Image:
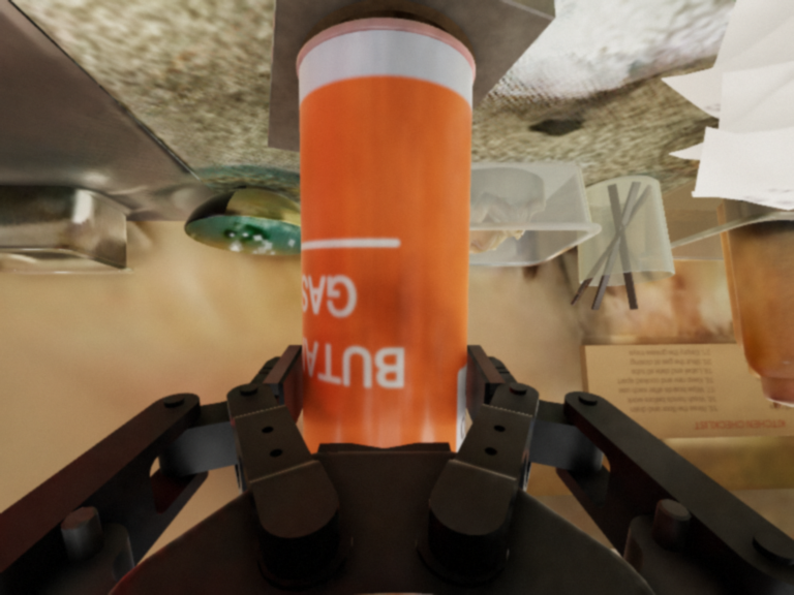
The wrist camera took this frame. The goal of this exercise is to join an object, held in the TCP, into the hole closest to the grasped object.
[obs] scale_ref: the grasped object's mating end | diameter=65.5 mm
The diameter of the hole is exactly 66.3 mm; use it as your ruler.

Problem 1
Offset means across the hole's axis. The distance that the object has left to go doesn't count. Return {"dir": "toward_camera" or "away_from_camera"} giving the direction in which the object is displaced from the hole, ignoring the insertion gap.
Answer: {"dir": "toward_camera"}
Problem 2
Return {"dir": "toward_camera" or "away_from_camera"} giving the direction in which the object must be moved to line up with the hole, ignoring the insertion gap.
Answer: {"dir": "away_from_camera"}
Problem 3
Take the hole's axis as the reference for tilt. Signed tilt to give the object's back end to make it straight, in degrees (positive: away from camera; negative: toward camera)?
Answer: -12°
